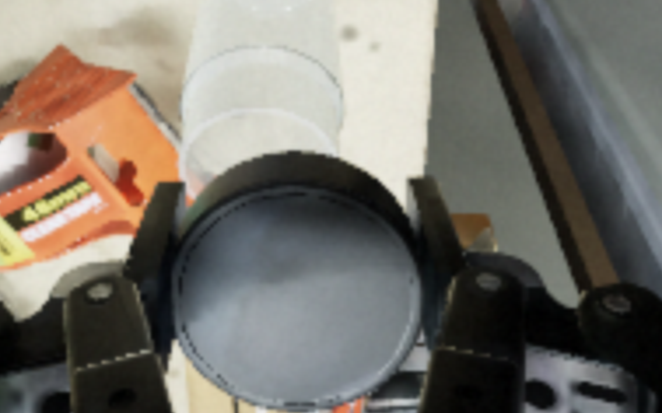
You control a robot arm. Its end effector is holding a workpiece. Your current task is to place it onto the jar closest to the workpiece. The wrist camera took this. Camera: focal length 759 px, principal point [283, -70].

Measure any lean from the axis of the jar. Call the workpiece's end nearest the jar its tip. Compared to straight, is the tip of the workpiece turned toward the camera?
No
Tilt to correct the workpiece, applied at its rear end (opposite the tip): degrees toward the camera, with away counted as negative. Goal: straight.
-18°
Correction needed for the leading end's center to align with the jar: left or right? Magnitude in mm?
Left, 9 mm
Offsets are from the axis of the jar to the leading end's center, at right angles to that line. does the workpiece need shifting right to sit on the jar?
no
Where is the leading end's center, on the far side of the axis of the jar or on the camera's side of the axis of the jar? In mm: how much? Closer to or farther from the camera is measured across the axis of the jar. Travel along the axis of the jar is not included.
Camera's side, 8 mm
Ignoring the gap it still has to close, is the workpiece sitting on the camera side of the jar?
Yes
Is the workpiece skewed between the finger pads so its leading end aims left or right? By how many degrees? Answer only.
Right, 1 deg
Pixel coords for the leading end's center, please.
[296, 263]
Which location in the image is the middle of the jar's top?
[258, 169]
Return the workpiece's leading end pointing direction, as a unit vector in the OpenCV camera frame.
[0.02, -0.18, 0.98]
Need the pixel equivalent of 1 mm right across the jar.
4.0
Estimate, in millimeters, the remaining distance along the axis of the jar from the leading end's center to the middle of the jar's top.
33 mm
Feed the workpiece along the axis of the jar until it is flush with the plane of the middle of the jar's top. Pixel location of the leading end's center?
[295, 147]
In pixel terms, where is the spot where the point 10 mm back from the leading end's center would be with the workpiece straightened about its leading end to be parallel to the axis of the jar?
[296, 306]
